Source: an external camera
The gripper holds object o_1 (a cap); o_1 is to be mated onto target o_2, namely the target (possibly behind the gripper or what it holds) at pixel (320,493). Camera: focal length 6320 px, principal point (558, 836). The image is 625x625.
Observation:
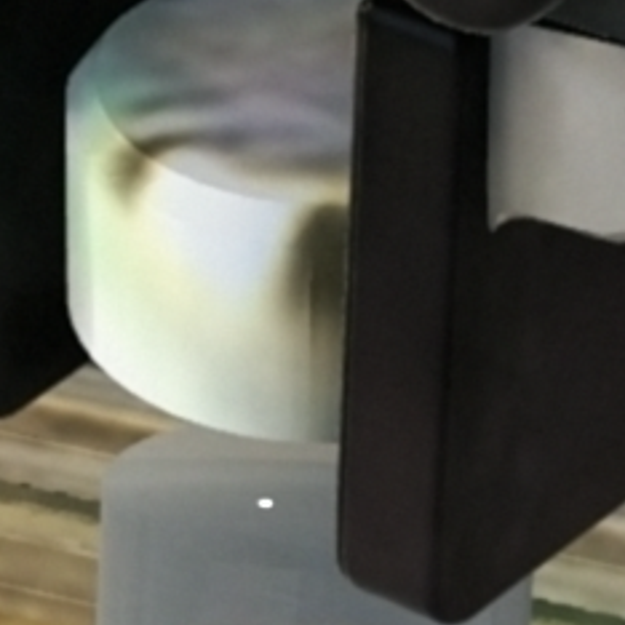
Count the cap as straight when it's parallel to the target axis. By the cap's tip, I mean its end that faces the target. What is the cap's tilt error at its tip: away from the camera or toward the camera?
The tip is off by 15.2° away from the camera.
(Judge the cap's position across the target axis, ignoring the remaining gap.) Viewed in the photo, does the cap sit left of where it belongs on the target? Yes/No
Yes
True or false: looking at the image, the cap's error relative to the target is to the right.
False
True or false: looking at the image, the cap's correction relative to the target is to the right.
True
